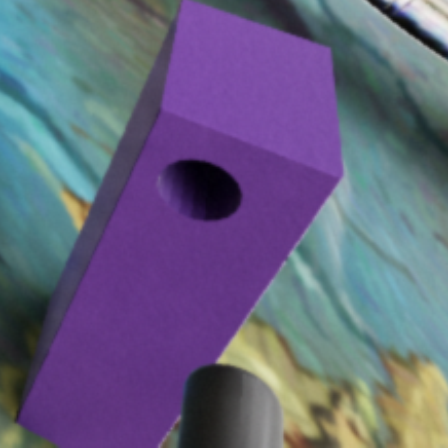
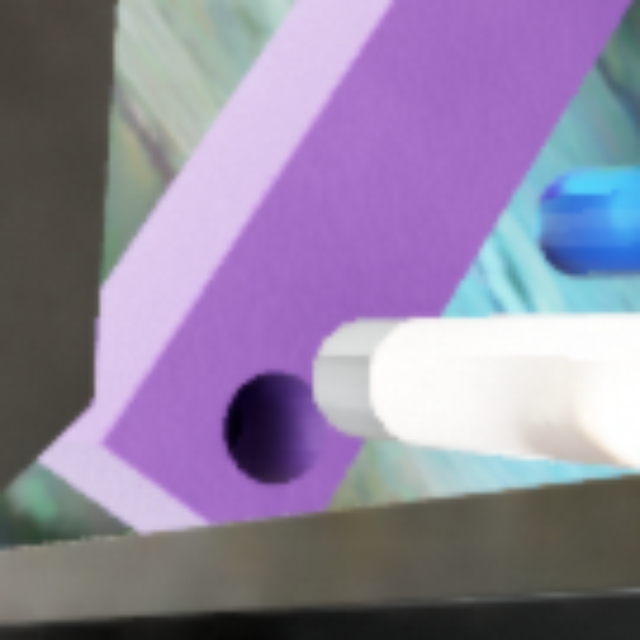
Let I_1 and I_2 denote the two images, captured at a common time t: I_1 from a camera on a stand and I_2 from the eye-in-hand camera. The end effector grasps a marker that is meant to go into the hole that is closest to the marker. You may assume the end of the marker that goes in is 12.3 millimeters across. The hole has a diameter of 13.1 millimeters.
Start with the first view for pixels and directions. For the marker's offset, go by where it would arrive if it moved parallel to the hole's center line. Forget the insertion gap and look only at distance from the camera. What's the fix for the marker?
Move it toward the camera.

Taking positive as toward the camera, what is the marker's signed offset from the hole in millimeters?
-4.0 mm

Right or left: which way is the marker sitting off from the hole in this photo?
right

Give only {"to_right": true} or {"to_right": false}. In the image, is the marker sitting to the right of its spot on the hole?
{"to_right": true}
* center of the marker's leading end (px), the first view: [232, 388]
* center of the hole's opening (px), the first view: [198, 190]
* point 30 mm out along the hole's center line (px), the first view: [181, 337]
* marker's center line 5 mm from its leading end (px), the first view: [231, 422]
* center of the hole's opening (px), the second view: [275, 427]
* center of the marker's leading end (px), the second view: [357, 378]
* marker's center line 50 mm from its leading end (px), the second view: [623, 390]
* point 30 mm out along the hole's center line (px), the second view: [391, 434]
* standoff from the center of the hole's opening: 32.5 mm
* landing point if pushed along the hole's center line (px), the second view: [234, 377]
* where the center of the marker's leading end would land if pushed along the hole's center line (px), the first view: [241, 217]
